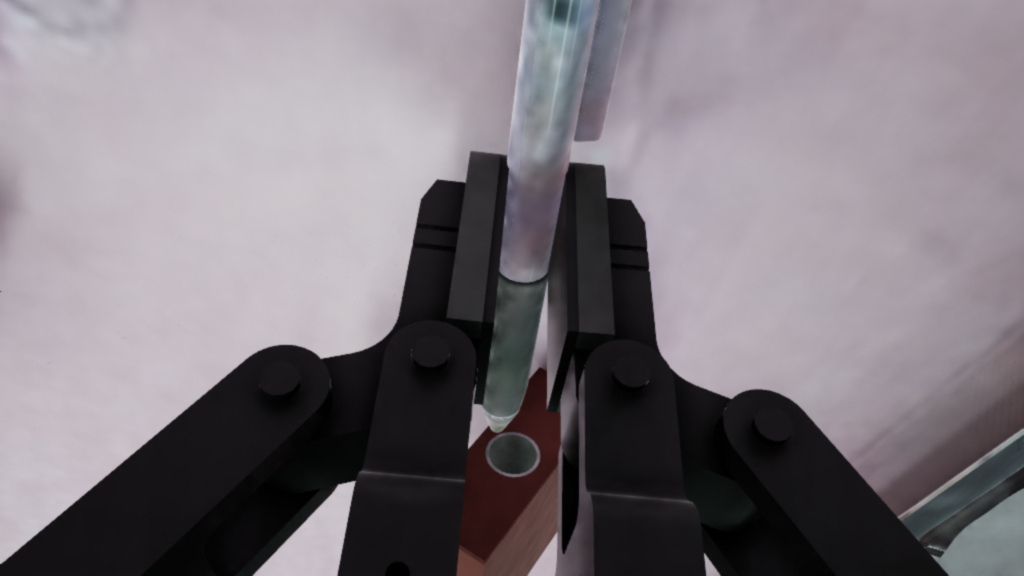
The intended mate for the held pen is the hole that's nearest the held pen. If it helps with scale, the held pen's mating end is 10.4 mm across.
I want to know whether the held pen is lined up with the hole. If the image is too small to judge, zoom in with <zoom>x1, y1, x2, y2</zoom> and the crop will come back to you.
<zoom>390, 240, 650, 500</zoom>
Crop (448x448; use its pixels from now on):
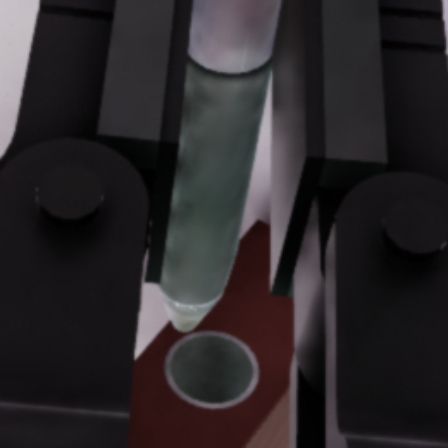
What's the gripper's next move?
Swing the held pen's back end 4° to the far side, pivoting on its leading end. Shift the held pen 4 mm right and 4 mm to the near side. Then slide it straight in.
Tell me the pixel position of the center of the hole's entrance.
(211, 368)
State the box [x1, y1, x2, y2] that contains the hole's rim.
[170, 335, 252, 403]
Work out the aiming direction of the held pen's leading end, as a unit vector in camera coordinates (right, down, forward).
[-0.10, 0.69, 0.72]
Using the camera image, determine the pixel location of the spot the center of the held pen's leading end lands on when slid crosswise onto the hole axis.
(214, 352)
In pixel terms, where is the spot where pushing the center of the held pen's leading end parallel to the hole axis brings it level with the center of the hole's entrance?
(182, 339)
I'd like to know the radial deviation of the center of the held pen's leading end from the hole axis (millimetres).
6 mm
